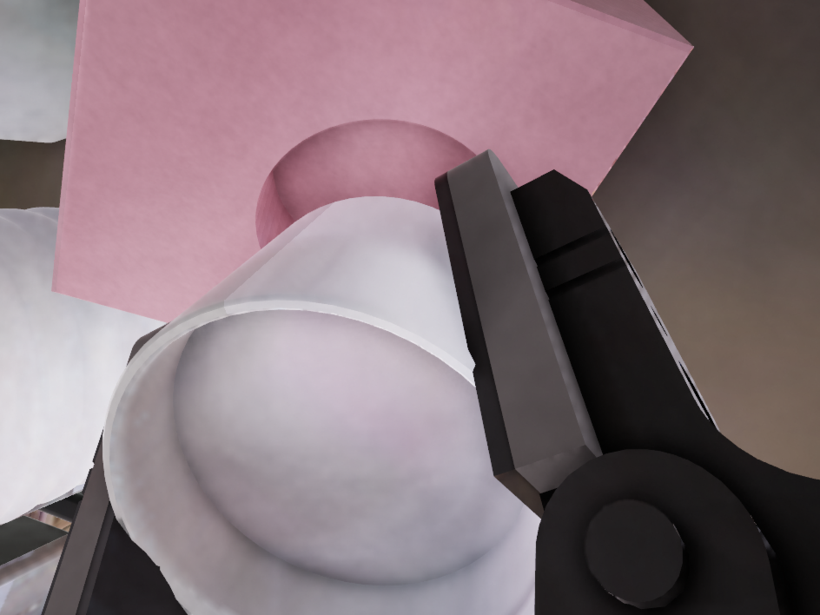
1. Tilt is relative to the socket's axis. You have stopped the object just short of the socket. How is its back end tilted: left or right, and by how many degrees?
Left, 10°
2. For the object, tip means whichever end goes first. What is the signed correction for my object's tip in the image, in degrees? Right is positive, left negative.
-10°
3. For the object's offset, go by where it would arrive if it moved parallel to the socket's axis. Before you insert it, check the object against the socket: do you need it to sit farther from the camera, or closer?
Farther
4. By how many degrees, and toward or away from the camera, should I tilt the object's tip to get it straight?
16 degrees, toward the camera.
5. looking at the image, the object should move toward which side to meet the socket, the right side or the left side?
the left side
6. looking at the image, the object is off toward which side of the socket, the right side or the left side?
the right side
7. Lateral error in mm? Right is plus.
1.0 mm
